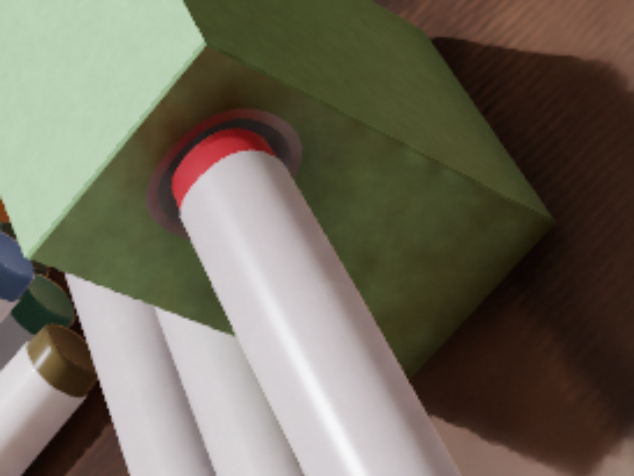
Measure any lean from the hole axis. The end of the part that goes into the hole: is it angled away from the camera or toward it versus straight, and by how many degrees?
Toward the camera, 6°
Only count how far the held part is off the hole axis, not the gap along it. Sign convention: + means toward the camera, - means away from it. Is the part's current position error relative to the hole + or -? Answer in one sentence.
The error is +.
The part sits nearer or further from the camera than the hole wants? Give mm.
Nearer, 4.0 mm.
